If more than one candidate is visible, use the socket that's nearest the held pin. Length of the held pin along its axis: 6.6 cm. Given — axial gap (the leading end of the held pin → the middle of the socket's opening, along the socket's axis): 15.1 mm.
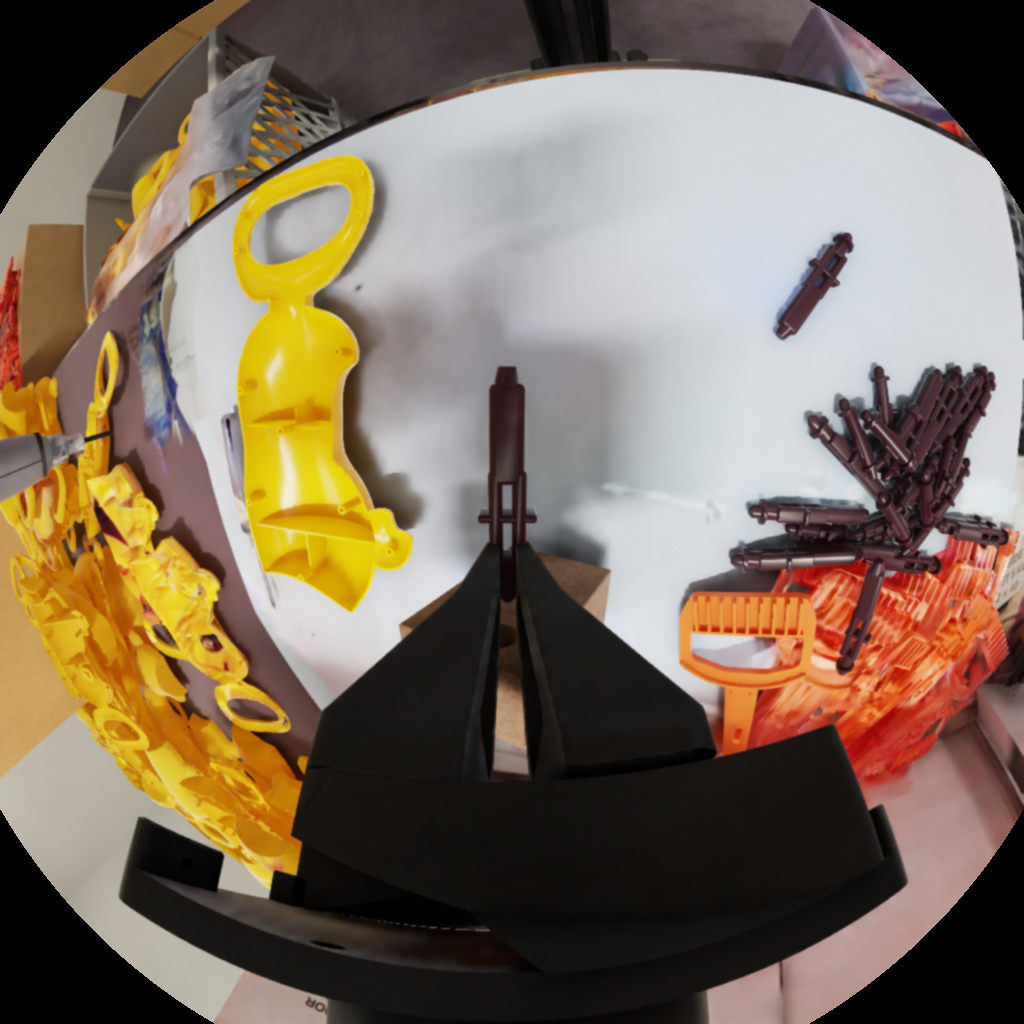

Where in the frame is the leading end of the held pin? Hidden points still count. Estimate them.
[507, 600]
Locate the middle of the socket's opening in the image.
[498, 635]
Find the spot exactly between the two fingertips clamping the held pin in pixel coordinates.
[508, 556]
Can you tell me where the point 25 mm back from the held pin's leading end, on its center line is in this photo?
[507, 522]
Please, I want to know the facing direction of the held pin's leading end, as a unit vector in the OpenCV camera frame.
[0.00, 0.94, 0.35]
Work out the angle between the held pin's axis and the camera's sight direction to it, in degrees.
57.1
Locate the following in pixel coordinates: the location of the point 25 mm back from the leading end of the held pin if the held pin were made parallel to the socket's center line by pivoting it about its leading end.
[508, 522]
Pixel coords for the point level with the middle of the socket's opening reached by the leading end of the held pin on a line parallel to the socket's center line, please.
[507, 640]
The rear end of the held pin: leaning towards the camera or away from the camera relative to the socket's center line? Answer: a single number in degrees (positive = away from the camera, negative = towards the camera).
-0.2
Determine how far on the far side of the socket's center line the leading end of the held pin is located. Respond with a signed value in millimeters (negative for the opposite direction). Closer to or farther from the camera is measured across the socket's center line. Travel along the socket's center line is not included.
-2.8
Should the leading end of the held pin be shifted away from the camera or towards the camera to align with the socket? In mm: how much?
2.8 mm away
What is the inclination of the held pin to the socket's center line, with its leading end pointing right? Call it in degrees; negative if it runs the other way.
0.6
